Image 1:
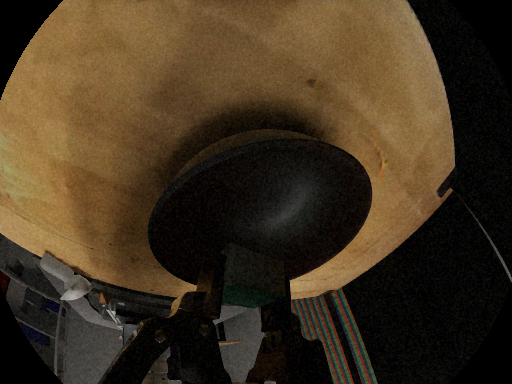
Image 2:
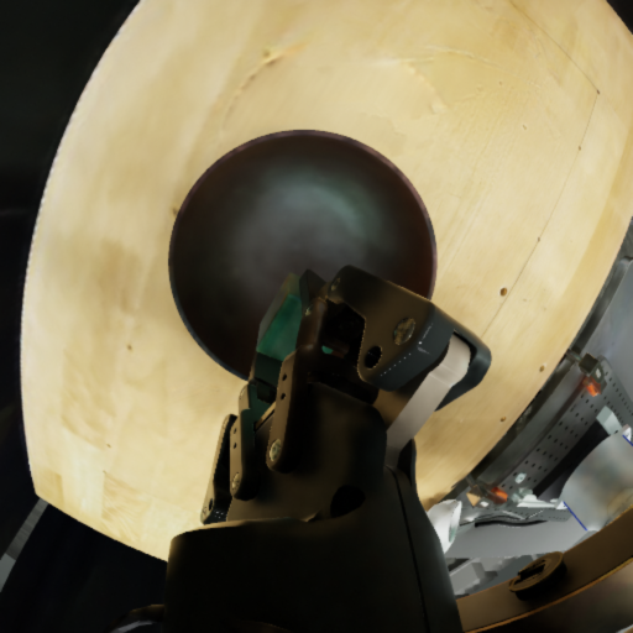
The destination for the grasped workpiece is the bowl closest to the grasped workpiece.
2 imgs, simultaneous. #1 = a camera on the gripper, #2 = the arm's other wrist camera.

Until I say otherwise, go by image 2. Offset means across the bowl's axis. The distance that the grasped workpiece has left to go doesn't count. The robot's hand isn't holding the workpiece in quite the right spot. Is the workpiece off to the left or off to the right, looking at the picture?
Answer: It's off to the left.
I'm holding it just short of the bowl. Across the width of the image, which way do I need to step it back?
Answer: To the right.
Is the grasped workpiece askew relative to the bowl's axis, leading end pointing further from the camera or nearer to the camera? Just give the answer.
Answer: nearer
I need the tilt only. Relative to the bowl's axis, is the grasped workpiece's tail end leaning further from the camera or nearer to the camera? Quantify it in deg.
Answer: 14° further
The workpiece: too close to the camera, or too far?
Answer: Too far
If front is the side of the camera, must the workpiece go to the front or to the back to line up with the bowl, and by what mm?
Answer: To the front, 20 mm.
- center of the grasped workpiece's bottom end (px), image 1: (244, 262)
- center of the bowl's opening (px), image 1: (270, 249)
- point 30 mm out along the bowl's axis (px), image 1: (281, 286)
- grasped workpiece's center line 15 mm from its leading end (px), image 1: (242, 283)
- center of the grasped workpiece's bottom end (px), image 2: (302, 310)
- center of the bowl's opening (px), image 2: (304, 273)
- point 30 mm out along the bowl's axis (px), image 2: (306, 285)
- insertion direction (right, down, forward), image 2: [-0.06, -0.34, 0.94]
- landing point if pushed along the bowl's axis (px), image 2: (302, 306)
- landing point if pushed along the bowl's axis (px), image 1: (242, 252)
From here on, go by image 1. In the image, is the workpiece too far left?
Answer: Yes
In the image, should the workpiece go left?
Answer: No
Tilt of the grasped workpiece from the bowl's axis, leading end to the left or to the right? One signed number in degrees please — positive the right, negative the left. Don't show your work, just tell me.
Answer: 14
